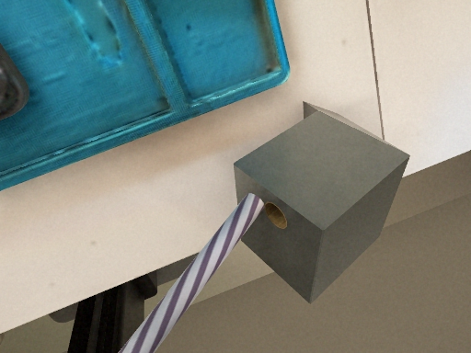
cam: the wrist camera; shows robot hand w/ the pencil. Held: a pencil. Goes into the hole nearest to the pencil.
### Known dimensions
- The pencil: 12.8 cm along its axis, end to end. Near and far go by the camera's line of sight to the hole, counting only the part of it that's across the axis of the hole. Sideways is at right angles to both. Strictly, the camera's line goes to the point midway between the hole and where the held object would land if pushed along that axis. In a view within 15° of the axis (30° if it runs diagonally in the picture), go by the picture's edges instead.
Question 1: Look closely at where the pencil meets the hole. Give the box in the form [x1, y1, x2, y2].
[170, 140, 300, 270]
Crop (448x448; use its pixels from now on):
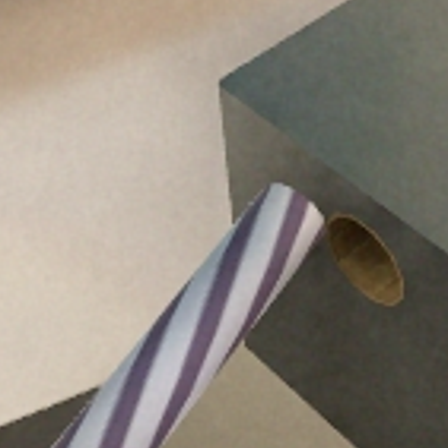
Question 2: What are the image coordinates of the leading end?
[295, 208]
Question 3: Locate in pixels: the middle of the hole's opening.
[363, 259]
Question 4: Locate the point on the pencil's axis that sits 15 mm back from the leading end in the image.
[204, 323]
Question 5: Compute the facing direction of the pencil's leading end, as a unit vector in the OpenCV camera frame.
[0.58, -0.68, 0.45]
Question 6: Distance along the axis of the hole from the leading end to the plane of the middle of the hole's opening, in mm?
2.8 mm
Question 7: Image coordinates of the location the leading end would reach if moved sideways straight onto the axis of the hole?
[343, 274]
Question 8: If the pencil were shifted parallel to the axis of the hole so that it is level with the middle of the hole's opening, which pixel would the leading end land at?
[316, 193]
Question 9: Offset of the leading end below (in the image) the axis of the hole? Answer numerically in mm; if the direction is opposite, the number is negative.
-7.9
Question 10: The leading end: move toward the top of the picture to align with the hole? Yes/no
no
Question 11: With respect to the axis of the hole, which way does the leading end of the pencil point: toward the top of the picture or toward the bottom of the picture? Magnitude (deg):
15 deg up
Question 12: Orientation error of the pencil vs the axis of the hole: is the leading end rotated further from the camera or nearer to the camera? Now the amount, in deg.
0 deg
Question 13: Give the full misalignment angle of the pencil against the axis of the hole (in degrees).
15
